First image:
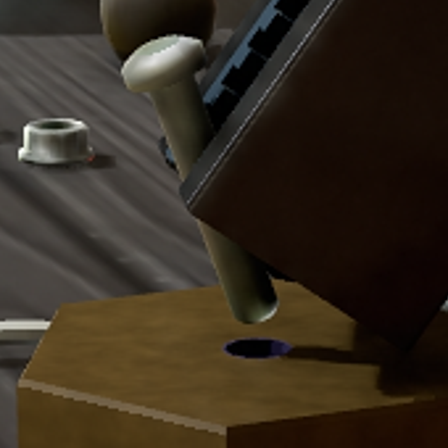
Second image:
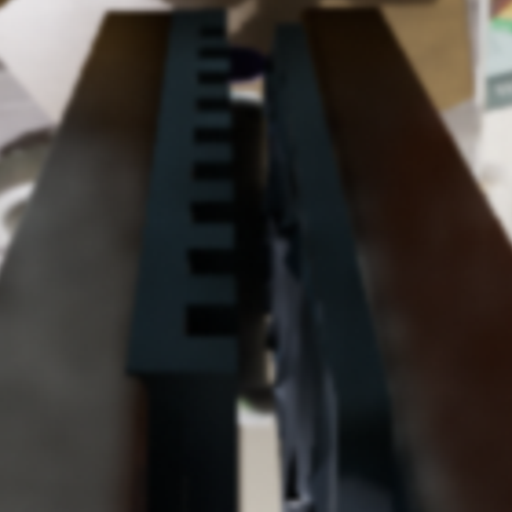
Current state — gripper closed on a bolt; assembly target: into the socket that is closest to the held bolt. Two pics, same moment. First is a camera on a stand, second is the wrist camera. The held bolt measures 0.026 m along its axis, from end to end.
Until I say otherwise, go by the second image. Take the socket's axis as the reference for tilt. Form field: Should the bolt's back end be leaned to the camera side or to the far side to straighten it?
The back end should be leaned 19.5° to the camera side.

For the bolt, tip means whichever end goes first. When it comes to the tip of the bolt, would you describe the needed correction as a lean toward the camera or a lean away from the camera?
Away

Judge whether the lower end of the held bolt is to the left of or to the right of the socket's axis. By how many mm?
0 mm

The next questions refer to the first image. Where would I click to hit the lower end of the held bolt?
[258, 316]

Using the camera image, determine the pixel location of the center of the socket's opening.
[257, 348]

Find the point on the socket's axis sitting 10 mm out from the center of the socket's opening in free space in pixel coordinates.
[256, 237]

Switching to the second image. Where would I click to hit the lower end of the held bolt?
[240, 94]

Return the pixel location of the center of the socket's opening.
[235, 65]

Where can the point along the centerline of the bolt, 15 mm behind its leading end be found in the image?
[242, 276]

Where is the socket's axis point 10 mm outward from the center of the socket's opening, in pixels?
[236, 170]

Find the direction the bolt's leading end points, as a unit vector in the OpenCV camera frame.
[0.00, -0.98, 0.18]

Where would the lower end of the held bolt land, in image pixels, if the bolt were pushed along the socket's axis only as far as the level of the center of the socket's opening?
[240, 64]

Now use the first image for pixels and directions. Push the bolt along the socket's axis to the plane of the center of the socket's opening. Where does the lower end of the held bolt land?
[259, 349]

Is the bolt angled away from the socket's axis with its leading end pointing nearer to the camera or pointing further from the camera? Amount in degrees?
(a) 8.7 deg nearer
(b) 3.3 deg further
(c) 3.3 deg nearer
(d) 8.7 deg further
b
